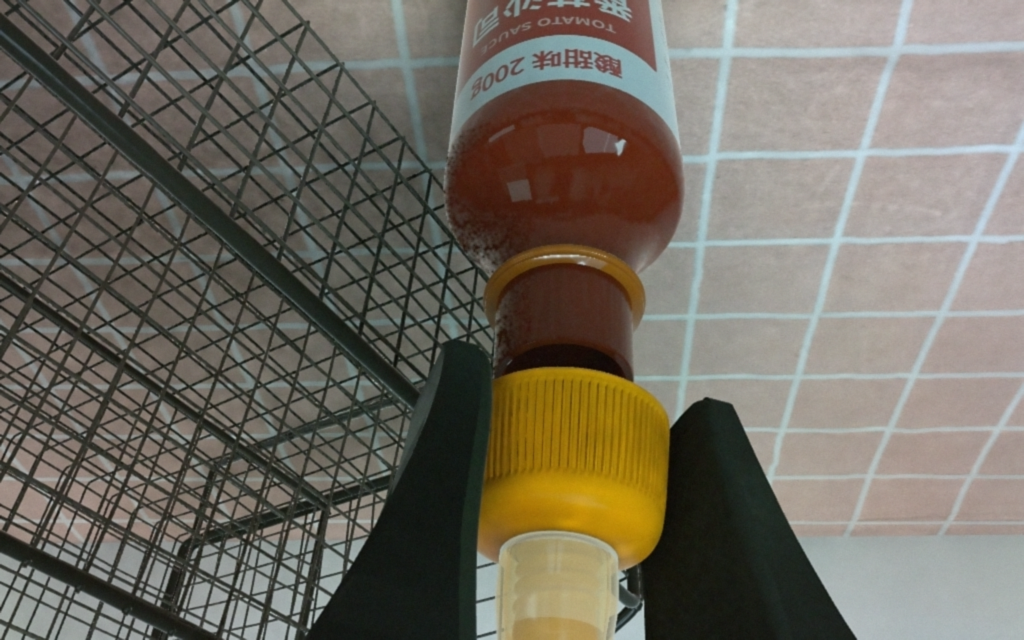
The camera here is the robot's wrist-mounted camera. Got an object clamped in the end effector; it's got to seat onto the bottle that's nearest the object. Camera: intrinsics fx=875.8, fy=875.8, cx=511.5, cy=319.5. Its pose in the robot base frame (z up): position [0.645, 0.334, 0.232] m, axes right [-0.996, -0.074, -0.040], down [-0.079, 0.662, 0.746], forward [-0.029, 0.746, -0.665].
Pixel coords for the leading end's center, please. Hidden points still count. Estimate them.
(565, 422)
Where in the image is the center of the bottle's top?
(563, 383)
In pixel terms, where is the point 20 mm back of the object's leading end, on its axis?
(560, 542)
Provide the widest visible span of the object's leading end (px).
206
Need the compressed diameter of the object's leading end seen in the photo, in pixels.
106
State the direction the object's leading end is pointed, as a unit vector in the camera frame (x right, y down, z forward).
[0.07, -0.80, 0.60]
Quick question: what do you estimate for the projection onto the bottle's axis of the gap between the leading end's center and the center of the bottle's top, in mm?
12.3
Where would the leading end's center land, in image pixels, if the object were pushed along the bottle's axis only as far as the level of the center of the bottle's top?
(565, 362)
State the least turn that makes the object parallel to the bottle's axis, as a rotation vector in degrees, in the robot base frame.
[5, -2, 0]
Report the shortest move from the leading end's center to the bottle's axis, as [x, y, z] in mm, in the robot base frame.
[-0.4, 5.9, 0.0]
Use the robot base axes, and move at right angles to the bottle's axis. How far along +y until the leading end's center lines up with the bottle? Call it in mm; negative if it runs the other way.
5.9
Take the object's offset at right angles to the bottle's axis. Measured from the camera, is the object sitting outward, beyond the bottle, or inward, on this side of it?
Inward
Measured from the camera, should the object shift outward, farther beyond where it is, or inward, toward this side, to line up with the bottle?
Outward
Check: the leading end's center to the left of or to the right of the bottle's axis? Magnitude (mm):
0.3 mm right
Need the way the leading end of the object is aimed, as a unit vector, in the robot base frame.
[-0.03, -0.08, -1.00]
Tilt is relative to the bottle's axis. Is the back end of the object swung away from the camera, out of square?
Yes
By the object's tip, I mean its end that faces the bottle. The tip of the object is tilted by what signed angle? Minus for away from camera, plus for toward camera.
+4.6°
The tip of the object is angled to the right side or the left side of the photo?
It is angled to the right side.
